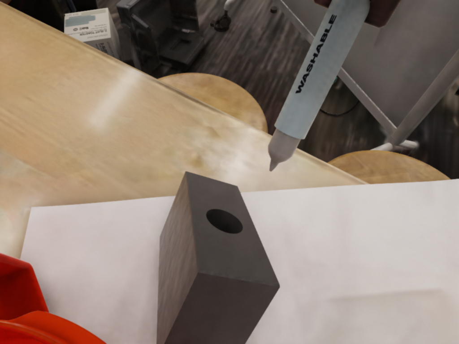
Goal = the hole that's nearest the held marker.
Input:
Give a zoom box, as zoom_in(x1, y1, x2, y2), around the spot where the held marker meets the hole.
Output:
zoom_in(160, 20, 430, 290)
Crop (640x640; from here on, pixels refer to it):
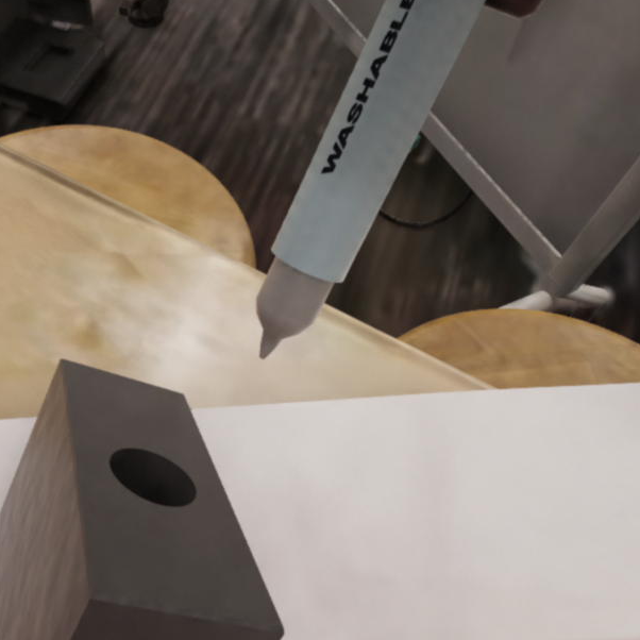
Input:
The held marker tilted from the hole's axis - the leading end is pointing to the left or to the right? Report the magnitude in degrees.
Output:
Right, 1 degree
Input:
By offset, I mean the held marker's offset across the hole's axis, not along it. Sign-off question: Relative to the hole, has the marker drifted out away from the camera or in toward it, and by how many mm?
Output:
In toward the camera, 7.0 mm
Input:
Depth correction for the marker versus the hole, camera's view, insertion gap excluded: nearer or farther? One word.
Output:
farther
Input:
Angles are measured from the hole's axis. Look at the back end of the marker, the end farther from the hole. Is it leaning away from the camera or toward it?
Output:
Toward it
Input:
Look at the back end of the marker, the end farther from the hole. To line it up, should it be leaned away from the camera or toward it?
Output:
Away
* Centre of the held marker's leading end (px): [261, 357]
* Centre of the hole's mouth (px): [153, 476]
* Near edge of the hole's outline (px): [141, 497]
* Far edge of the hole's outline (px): [164, 457]
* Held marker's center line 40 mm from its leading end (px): [398, 76]
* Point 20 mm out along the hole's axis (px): [201, 374]
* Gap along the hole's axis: 28.8 mm
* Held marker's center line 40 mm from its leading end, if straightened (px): [402, 79]
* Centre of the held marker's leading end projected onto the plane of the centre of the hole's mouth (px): [182, 515]
